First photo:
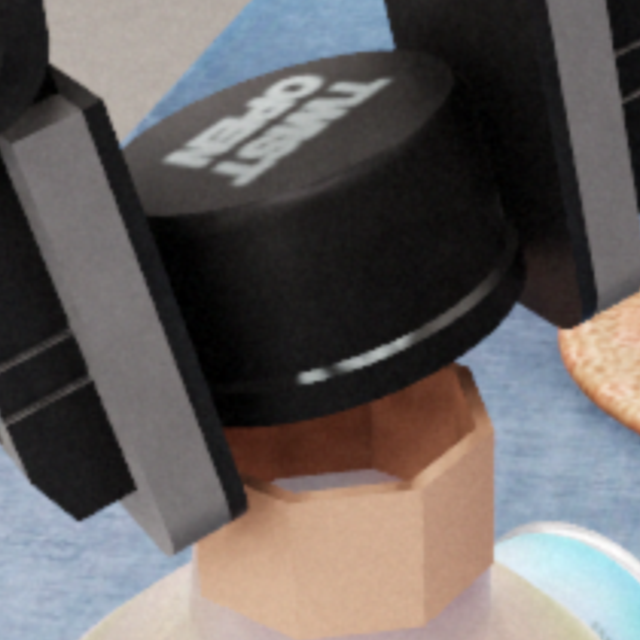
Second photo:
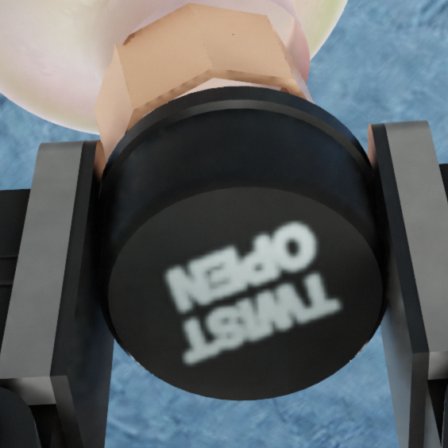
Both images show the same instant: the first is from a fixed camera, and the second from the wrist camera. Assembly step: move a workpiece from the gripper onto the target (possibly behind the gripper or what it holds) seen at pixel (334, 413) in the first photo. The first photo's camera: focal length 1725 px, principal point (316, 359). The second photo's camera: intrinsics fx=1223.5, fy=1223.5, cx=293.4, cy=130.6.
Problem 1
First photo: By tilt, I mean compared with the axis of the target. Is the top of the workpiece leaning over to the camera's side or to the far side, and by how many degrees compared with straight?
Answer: To the far side, 2.8 degrees.
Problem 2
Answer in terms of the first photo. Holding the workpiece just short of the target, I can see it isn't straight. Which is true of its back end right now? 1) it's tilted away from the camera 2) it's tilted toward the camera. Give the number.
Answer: 1
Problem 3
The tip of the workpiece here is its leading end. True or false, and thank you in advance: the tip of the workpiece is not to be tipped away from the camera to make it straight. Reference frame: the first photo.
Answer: False
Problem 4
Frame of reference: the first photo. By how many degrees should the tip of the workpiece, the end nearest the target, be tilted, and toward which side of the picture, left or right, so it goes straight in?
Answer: 14.6° to the left
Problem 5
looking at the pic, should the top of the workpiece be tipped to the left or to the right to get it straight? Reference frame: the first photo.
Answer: right
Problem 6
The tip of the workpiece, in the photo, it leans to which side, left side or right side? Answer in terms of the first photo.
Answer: right
